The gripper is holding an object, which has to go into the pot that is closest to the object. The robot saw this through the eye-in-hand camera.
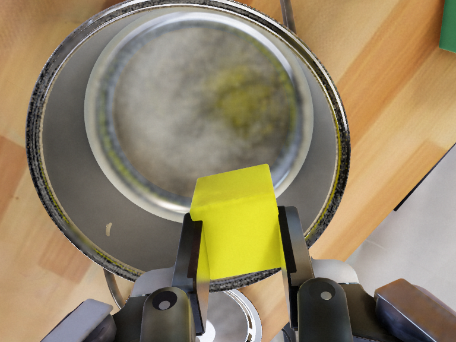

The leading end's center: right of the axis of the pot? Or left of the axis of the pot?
right

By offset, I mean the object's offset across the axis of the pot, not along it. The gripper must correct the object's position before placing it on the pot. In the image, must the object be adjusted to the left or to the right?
To the left

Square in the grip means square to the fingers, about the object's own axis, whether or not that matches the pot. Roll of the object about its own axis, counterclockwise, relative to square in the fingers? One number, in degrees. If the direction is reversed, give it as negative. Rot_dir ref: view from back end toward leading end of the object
8

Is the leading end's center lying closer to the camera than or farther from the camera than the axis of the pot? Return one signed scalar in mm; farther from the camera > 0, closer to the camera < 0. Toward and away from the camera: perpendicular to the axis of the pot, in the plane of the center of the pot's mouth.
12

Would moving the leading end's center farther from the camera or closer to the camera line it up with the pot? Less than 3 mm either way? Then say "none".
closer

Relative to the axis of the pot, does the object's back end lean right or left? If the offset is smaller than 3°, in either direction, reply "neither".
neither

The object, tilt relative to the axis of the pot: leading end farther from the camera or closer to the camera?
farther

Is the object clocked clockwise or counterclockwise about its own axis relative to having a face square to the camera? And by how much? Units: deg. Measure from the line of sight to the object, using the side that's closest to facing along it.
12° counterclockwise

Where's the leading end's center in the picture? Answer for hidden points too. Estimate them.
(240, 202)

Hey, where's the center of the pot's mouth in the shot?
(188, 165)

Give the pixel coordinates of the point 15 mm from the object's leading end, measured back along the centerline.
(240, 219)

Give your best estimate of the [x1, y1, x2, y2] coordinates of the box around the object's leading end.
[196, 162, 281, 239]

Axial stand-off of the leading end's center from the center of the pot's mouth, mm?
3 mm

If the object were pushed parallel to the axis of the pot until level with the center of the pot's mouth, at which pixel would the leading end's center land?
(239, 198)

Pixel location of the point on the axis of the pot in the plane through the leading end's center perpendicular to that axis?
(188, 169)
